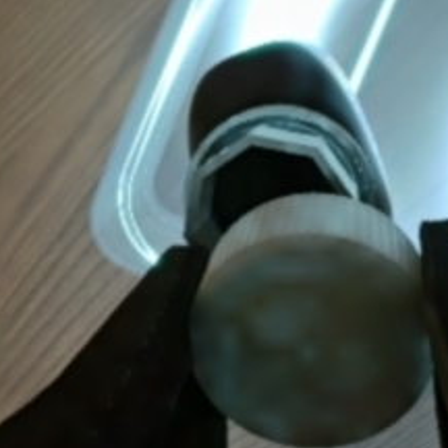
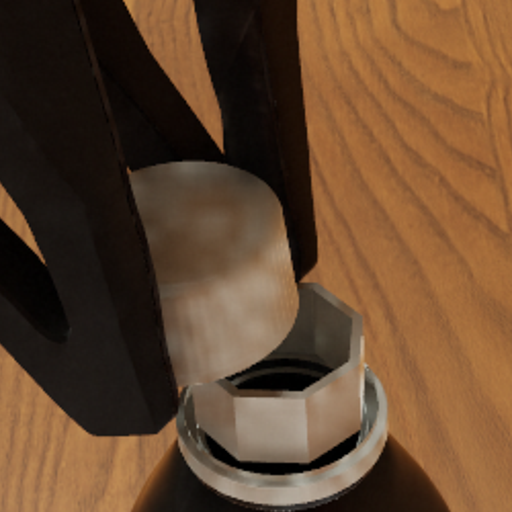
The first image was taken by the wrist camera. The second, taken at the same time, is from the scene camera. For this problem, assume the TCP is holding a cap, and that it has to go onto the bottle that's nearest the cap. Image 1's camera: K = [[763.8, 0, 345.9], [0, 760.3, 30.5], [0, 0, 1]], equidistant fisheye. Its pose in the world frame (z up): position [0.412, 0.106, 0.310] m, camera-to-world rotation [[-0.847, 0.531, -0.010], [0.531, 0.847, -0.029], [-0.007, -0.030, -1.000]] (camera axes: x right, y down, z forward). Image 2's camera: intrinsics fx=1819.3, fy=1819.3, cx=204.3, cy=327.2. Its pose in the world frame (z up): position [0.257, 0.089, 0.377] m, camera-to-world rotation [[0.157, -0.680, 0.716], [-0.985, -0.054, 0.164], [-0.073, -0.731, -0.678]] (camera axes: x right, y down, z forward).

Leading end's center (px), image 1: (316, 298)
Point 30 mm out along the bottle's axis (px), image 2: (265, 161)
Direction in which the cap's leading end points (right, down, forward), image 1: [0.01, -0.07, 1.00]
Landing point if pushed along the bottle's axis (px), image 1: (317, 289)
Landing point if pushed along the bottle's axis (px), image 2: (190, 335)
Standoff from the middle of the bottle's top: 3.9 mm

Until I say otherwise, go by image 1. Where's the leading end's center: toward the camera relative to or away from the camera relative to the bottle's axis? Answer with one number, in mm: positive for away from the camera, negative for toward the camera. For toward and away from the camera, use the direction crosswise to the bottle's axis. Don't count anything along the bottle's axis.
7.5

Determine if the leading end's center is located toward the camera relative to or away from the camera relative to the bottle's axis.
Away
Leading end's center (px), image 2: (188, 314)

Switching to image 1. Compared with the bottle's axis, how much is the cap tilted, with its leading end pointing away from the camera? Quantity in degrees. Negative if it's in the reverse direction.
-6
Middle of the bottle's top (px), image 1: (268, 221)
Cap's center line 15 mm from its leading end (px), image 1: (311, 350)
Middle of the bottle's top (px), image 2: (276, 338)
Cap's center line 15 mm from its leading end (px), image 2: (170, 224)

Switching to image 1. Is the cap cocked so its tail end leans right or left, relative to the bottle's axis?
Right
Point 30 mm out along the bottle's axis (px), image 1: (236, 286)
